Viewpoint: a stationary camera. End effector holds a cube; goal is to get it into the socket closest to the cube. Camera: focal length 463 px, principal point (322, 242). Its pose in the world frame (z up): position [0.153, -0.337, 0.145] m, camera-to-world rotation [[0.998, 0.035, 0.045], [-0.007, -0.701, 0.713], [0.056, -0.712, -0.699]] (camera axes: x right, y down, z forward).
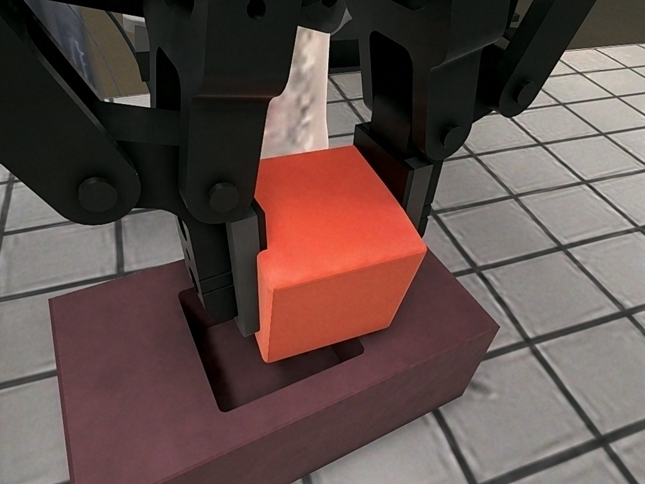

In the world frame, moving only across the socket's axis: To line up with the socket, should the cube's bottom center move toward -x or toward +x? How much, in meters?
-x, 0.0104 m
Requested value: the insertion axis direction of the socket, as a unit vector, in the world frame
[0.00, 0.00, -1.00]
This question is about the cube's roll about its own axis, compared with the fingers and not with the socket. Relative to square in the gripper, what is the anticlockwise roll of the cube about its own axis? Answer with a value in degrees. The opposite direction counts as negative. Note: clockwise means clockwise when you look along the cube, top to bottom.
-6.5
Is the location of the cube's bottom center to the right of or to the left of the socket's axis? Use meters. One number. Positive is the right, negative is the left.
0.0107
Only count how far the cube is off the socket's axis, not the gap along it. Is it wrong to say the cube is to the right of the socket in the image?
No
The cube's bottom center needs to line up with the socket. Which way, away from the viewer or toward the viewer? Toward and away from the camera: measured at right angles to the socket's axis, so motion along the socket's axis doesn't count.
Toward
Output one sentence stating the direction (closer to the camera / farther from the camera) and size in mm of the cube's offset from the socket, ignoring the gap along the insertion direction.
The cube is 7.8 mm farther from the camera.
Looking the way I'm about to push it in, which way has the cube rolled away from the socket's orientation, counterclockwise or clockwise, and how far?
Clockwise, 5.3°.
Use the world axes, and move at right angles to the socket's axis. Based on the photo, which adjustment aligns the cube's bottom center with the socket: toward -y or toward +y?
-y
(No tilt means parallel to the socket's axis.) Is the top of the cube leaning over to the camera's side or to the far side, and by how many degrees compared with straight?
To the camera's side, 7.3 degrees.
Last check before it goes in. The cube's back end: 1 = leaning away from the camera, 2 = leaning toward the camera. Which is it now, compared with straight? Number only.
2
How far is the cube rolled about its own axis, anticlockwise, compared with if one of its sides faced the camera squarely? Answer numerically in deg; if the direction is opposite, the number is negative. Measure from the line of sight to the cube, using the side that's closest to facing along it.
28.9
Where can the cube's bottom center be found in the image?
(307, 289)
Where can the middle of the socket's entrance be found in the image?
(267, 321)
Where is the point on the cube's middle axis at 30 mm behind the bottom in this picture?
(320, 219)
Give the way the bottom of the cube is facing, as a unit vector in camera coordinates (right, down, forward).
[-0.13, 0.62, 0.78]
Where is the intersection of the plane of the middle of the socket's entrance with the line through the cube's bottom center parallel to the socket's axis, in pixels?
(306, 298)
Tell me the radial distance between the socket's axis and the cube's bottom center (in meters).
0.0132 m
